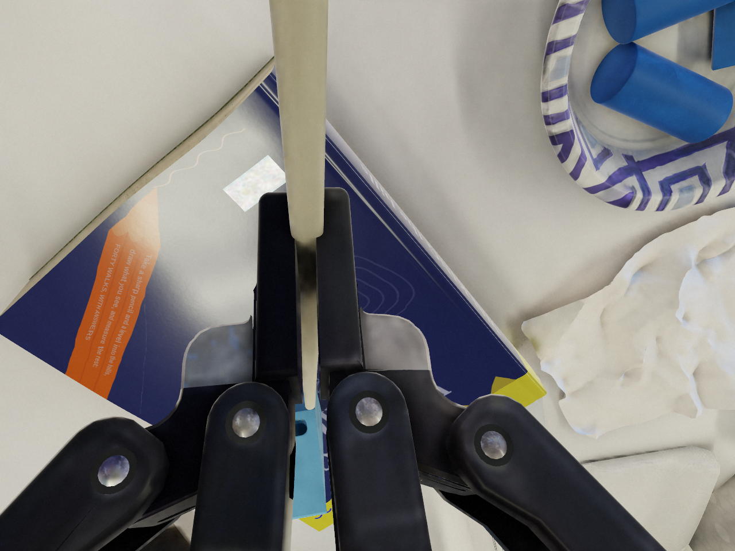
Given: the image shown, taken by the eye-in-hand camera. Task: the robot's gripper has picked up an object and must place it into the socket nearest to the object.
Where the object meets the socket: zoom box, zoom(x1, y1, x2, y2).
zoom(270, 380, 370, 480)
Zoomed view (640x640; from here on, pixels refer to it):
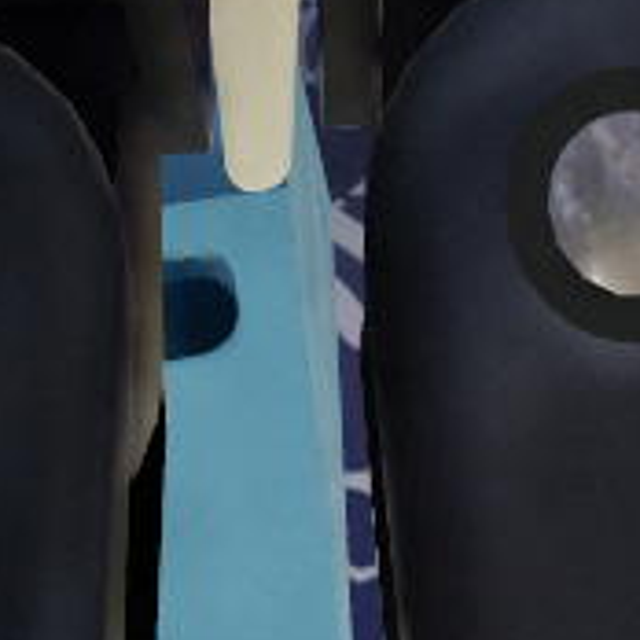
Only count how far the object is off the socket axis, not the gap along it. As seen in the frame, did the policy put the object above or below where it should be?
Above
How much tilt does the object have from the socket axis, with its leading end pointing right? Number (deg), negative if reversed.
0
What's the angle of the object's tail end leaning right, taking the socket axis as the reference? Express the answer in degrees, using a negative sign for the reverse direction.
0
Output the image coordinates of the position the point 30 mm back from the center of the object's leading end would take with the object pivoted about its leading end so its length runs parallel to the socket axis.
(252, 67)
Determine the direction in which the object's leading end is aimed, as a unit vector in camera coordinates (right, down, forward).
[-0.09, 0.46, 0.88]
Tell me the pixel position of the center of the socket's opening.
(179, 303)
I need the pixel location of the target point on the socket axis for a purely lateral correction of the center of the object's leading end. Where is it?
(166, 240)
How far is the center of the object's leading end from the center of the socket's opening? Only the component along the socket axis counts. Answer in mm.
Hard to tell when looking along the axis: about 17 to 43 mm. A look from the side would help.
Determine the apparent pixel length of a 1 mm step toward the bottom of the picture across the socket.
14.0
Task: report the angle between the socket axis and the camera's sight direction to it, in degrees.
9°
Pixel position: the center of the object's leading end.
(258, 168)
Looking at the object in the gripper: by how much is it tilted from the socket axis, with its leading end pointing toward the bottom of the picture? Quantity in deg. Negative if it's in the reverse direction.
+2
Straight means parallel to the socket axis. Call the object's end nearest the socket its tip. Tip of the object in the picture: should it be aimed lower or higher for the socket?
higher
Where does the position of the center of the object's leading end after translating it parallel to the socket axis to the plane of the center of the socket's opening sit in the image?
(262, 237)
